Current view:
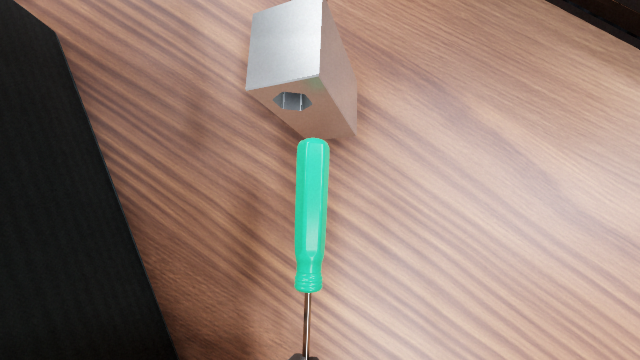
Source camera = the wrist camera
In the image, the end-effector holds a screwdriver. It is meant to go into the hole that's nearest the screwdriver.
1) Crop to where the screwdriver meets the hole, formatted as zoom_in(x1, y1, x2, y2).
zoom_in(200, 60, 430, 290)
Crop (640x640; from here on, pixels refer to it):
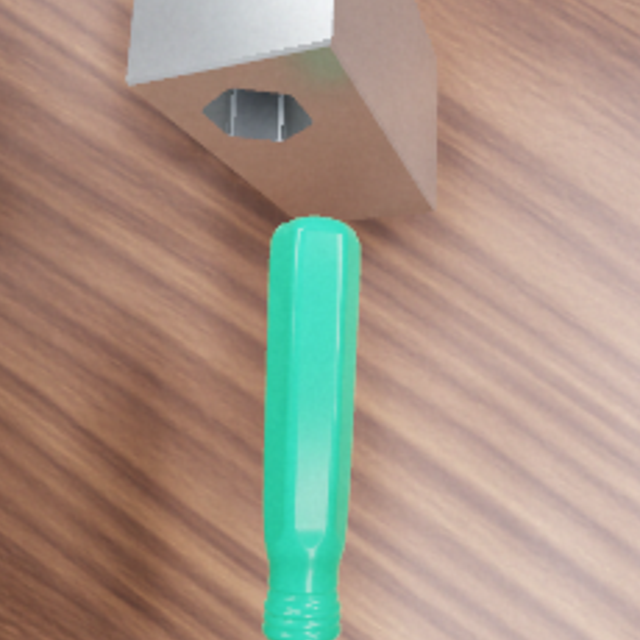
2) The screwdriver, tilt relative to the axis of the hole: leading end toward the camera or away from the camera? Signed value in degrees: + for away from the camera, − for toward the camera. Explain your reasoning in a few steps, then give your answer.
Leading end at (316, 221)
50 mm back along its center line: (301, 625)
If it were straight, that would be at (298, 630)
The difference has a component of 5.3 px away from the camera
At about 2.35 px/mm, that's 5.3 / 2.35 = 2.3 mm
Its tail end leans asin(2.3 / 50) = 3° that way, so its leading end points toward the camera
So: -3
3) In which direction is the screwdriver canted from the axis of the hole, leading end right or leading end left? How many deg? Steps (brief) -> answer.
Leading end at (316, 221)
50 mm back along its center line: (301, 625)
If it were straight, that would be at (298, 630)
The difference has a component of 3.0 px right
At about 8.44 px/mm, that's 3.0 / 8.44 = 0.4 mm
Its tail end leans asin(0.4 / 50) = 0° that way
So: 0 deg
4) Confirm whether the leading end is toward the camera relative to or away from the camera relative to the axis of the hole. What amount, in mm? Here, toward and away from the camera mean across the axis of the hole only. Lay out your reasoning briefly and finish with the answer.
Leading end at (316, 221), hole at (258, 116)
Gap along the axis ≈ 13.0 mm
Pushed straight in, it lands at (320, 128)
Its miss has a component of 6.8 px away from the camera
Scale that way ≈ 3.69 px/mm
Offset = 6.8 / 3.69 = 1.8 mm
So: 1.8 mm away
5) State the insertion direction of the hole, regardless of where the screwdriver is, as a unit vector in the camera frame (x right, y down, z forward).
[0.04, -0.98, 0.17]
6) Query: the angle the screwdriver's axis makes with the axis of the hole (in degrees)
3
